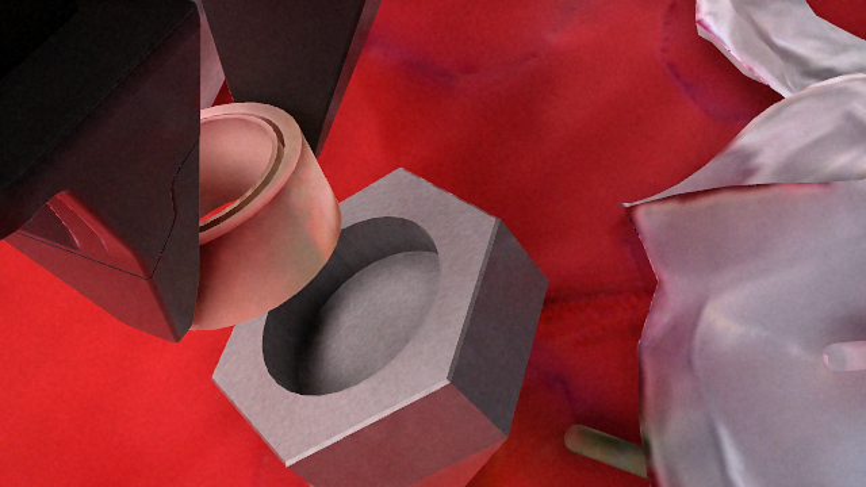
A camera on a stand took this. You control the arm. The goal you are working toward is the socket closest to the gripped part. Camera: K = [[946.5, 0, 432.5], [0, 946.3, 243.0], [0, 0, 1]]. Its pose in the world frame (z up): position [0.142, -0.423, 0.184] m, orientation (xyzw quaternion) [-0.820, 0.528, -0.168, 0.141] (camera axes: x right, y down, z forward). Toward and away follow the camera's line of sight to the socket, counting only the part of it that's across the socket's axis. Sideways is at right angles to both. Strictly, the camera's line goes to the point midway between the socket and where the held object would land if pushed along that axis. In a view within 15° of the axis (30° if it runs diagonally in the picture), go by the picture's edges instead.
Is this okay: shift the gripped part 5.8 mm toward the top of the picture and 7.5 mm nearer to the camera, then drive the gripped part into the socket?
No. Swing the gripped part's back end 12° toward the bottom of the picture and 6° further from the camera, pivoting on its leading end. Then make that move, and push it straight in.
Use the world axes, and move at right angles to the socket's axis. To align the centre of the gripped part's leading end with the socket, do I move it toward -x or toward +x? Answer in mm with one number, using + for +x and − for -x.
2.2
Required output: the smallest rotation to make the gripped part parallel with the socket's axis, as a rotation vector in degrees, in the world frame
[-11, -6, 6]
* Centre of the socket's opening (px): x=347, y=301
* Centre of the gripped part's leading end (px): x=241, y=249
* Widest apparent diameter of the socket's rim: 212 px
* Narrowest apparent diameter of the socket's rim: 135 px
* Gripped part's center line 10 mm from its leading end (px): x=214, y=208
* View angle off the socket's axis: 51°
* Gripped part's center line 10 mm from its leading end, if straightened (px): x=201, y=214
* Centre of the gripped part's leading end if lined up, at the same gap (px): x=283, y=241
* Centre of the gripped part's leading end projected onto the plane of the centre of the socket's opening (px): x=306, y=307
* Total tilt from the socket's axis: 14°
